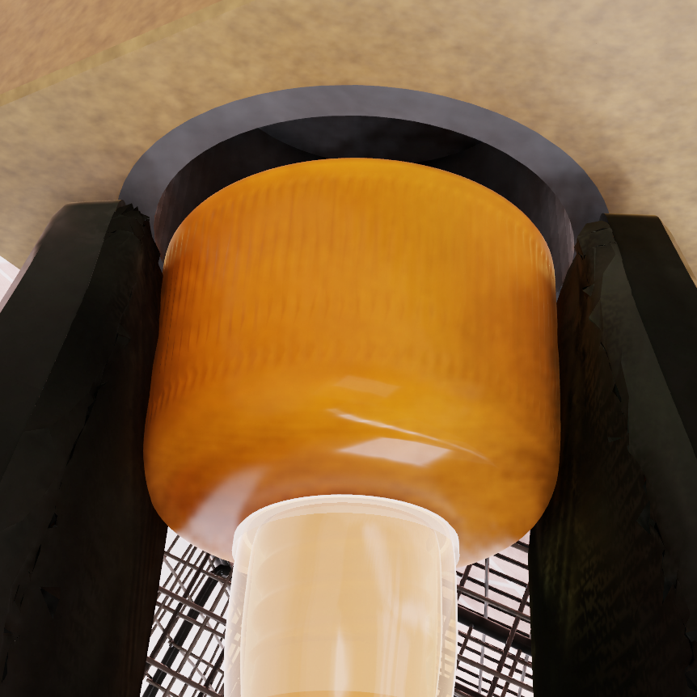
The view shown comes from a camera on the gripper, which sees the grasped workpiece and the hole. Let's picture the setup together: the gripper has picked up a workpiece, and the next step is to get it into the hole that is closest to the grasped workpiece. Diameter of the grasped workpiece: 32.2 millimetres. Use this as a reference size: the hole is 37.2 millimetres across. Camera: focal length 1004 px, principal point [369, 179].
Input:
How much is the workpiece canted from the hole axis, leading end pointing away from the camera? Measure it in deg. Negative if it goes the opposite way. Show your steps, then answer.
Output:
Leading end at [359, 276]
30 mm back along its center line: [337, 655]
If it were straight, that would be at [335, 661]
The difference has a component of 5.2 px nearer to the camera
At about 3.85 px/mm, that's 5.2 / 3.85 = 1.4 mm
Its tail end leans asin(1.4 / 30) = 3° that way, so its leading end points further from the camera
=> +3

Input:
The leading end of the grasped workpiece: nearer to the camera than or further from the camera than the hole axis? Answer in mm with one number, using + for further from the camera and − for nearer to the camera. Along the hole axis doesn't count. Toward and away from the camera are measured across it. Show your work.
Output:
Leading end at [359, 276], hole at [362, 255]
Gap along the axis ≈ 4.4 mm
Pushed straight in, it lands at [362, 233]
Its miss has a component of 21.9 px nearer to the camera
Scale that way ≈ 6.49 px/mm
Offset = 21.9 / 6.49 = 3.4 mm
=> -3.4

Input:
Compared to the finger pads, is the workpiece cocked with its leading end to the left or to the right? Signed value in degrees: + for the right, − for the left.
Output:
+2

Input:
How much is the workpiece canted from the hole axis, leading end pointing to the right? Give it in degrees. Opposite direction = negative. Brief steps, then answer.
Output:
Leading end at [359, 276]
30 mm back along its center line: [337, 655]
If it were straight, that would be at [335, 661]
The difference has a component of 1.7 px to the right
At about 15.39 px/mm, that's 1.7 / 15.39 = 0.1 mm
Its tail end leans asin(0.1 / 30) = 0° that way
=> 0

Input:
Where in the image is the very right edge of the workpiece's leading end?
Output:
[550, 287]

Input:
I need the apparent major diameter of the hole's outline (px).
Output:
420 px

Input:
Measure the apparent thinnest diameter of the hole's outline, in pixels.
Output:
240 px

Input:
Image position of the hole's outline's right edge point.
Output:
[570, 268]

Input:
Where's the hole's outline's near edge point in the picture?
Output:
[371, 116]

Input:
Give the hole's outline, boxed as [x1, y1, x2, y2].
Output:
[154, 115, 573, 356]

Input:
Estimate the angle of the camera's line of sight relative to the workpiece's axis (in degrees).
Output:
54°

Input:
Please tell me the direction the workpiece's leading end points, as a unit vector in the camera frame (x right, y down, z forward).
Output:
[0.04, -0.75, 0.66]
